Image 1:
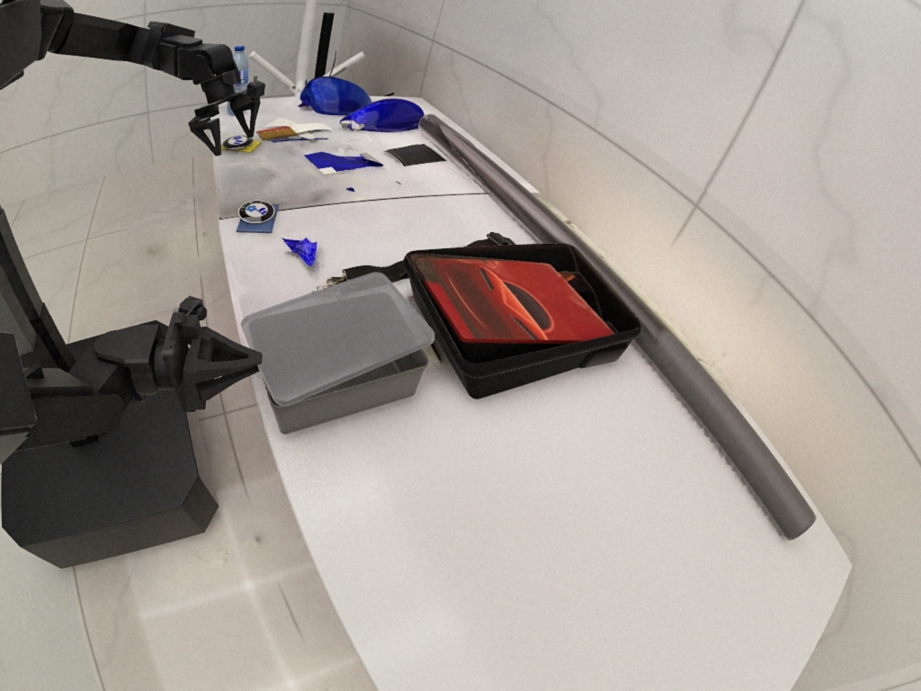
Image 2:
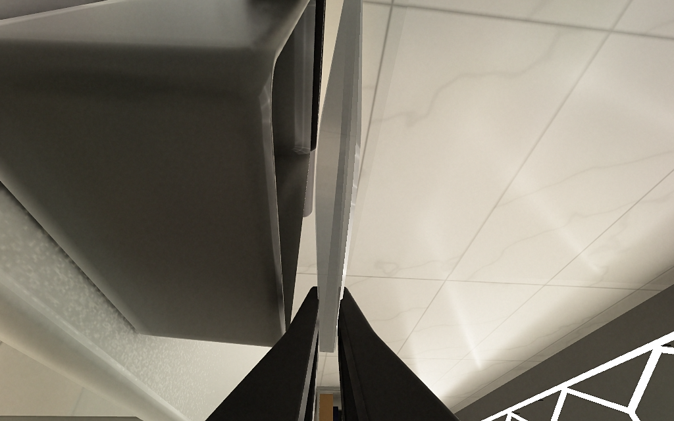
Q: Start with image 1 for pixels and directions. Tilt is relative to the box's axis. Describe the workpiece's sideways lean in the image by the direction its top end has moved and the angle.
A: Left, 5°
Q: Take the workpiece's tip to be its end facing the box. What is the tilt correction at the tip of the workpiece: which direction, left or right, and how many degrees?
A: Left, 5°
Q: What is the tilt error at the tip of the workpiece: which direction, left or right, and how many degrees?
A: Right, 5°
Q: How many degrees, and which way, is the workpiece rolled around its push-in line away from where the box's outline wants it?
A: 7° counterclockwise.
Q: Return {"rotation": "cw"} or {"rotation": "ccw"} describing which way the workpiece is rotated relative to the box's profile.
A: {"rotation": "ccw"}
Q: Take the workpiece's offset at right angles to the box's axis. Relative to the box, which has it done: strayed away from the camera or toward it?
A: toward
